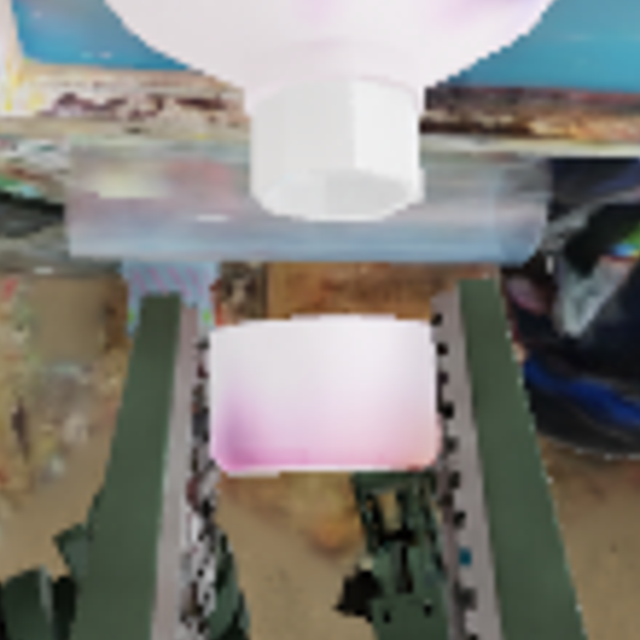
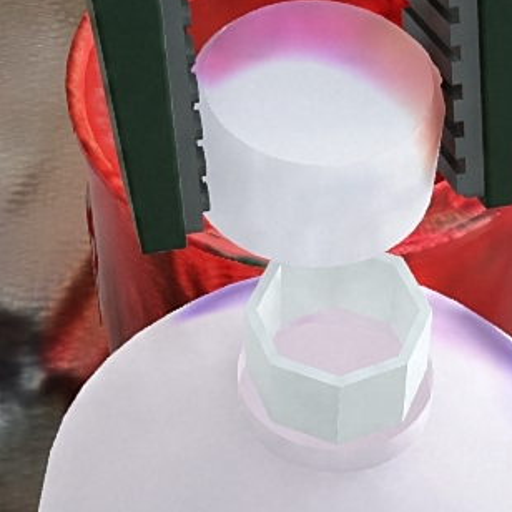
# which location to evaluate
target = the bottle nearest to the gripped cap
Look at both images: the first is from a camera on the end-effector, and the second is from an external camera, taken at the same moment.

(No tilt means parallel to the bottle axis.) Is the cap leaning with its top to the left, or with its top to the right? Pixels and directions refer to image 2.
Top to the right
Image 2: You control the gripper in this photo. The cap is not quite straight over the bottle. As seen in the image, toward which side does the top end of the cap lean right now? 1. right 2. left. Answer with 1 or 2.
1
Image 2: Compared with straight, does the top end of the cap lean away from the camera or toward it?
toward
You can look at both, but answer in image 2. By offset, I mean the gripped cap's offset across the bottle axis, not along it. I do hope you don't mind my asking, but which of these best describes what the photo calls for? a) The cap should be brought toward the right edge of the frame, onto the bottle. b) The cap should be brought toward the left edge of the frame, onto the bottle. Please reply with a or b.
a
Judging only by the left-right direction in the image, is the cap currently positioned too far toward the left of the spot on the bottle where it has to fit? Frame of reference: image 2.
Yes
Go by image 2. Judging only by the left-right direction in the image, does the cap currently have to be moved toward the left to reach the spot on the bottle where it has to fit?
No
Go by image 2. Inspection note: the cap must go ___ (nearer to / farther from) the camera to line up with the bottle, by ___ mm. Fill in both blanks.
Nearer to, 4.7 mm
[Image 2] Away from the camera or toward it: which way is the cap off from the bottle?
away
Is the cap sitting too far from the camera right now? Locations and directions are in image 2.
Yes
